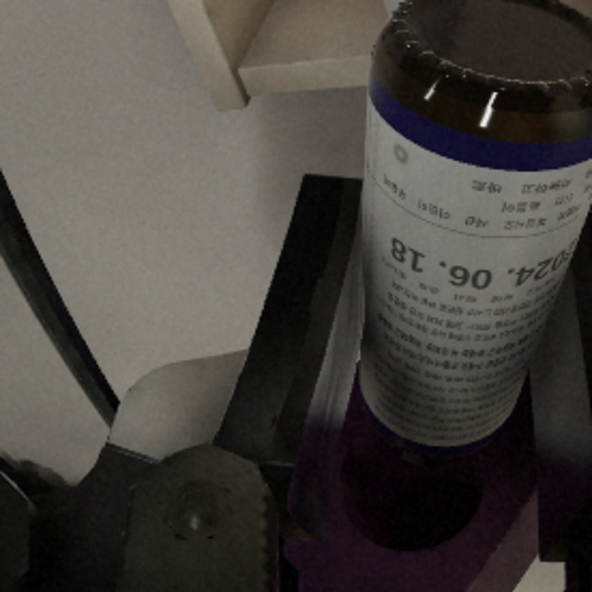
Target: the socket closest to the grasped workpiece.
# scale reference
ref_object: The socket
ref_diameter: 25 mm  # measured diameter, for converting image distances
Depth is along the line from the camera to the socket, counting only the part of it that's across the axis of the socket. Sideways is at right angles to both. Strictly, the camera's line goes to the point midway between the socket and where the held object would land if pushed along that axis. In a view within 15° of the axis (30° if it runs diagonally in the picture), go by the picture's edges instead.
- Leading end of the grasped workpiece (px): (431, 418)
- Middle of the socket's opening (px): (410, 479)
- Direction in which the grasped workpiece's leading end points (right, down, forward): [-0.12, 0.66, 0.75]
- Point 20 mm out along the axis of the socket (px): (385, 435)
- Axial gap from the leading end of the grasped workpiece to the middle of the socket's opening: 4.5 mm
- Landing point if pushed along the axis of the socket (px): (435, 428)
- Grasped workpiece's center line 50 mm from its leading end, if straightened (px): (360, 224)

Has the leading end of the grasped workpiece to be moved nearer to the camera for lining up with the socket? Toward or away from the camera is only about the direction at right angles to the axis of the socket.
Yes

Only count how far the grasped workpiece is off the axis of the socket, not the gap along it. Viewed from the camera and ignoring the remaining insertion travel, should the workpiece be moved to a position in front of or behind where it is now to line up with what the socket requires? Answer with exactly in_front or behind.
in_front

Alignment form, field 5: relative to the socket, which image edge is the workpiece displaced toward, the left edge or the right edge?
Right edge

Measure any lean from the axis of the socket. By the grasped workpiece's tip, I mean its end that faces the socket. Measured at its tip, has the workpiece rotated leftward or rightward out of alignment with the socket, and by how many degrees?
Leftward, 15°

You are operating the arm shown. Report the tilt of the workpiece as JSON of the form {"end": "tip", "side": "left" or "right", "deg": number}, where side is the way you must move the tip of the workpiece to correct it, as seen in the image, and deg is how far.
{"end": "tip", "side": "right", "deg": 15}
